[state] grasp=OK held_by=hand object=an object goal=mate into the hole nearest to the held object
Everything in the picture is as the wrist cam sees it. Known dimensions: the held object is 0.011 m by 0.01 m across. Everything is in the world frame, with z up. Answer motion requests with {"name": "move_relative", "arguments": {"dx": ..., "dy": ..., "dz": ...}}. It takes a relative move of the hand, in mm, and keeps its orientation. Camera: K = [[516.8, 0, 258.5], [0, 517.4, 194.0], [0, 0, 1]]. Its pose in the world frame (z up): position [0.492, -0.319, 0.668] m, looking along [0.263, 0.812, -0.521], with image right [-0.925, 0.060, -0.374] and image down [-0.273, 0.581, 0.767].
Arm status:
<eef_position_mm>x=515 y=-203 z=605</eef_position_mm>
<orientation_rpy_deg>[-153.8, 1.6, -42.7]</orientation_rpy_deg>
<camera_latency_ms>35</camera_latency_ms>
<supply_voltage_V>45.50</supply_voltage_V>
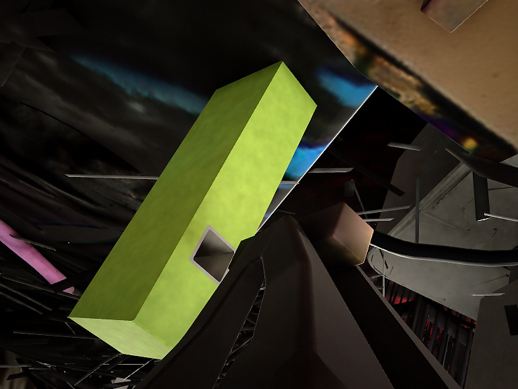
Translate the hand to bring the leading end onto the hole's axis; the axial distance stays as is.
{"name": "move_relative", "arguments": {"dx": 1, "dy": -2, "dz": -3}}
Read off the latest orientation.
[-153.8, 1.6, -42.7]
